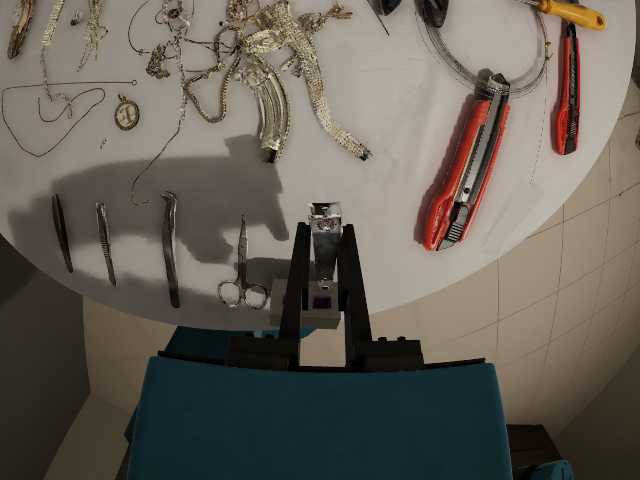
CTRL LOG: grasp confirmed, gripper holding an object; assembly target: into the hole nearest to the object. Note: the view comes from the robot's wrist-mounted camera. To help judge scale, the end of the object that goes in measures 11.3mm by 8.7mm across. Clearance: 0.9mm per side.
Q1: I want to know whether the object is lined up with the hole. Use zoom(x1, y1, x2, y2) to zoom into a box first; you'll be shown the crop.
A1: zoom(270, 240, 370, 340)
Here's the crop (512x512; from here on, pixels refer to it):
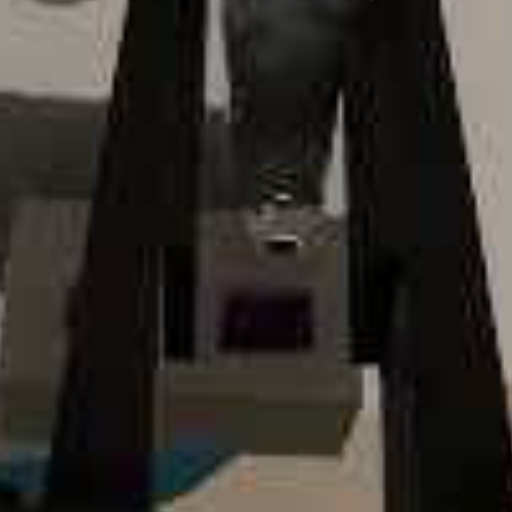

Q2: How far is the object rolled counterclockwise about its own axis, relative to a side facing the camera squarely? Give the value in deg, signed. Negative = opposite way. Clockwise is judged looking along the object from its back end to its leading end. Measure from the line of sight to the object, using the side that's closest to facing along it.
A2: -1

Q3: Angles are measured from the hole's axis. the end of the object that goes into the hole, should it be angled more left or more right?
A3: left

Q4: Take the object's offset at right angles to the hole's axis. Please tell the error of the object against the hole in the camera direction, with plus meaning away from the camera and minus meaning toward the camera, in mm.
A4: +2.8 mm
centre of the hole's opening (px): (267, 319)
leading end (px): (282, 238)
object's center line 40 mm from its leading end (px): (288, 58)
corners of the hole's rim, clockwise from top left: (222, 285), (312, 290), (313, 354), (221, 350)
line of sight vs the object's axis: 31°
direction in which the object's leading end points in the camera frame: [0.00, 0.64, 0.77]
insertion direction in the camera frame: [-0.10, 0.62, 0.77]
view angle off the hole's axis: 28°
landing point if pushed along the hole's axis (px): (267, 302)
